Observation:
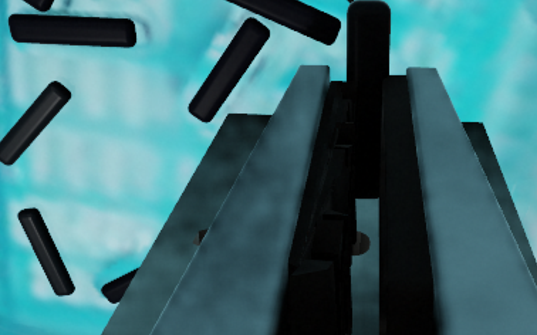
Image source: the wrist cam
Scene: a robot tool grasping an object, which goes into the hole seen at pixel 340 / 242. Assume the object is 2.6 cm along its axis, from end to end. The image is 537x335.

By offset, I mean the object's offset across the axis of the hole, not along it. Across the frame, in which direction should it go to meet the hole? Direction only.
left

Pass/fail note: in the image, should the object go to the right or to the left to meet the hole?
To the left

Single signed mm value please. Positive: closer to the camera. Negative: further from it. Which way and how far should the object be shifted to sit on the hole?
-7.1

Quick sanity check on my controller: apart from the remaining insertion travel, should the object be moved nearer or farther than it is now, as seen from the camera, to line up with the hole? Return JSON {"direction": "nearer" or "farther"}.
{"direction": "farther"}
